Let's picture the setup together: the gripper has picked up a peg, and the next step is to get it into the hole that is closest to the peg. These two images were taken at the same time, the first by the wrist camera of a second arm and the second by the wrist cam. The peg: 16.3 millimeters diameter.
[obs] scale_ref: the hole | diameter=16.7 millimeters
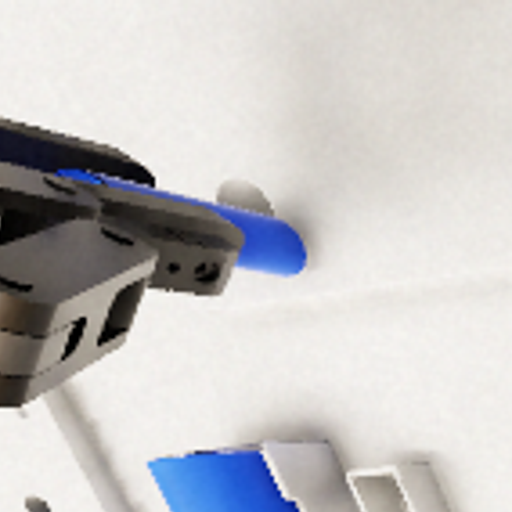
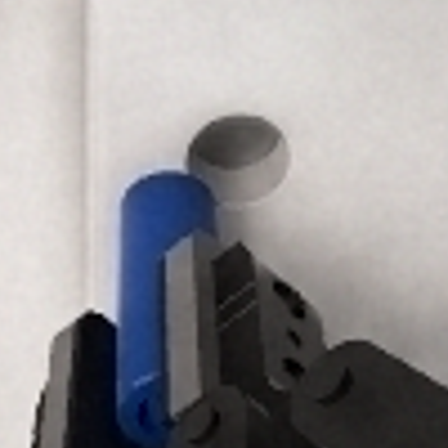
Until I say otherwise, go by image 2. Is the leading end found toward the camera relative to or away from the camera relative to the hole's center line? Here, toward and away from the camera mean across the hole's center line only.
away

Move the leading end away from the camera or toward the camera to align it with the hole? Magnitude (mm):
toward, 6.5 mm

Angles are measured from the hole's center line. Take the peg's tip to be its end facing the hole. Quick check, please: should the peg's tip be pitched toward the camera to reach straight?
No

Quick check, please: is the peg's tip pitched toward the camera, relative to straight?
Yes

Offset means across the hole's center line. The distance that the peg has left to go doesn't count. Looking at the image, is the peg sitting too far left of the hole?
Yes
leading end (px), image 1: (277, 247)
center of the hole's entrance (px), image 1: (245, 210)
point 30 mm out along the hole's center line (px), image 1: (119, 185)
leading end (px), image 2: (167, 209)
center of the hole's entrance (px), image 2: (238, 161)
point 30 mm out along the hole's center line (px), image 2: (248, 256)
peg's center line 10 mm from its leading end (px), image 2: (169, 246)
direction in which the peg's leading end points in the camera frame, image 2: [0.10, -0.65, 0.75]
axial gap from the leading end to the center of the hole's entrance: 2.8 mm
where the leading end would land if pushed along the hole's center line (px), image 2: (167, 201)
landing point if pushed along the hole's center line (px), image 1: (287, 249)

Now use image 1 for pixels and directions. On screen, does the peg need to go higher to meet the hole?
Yes
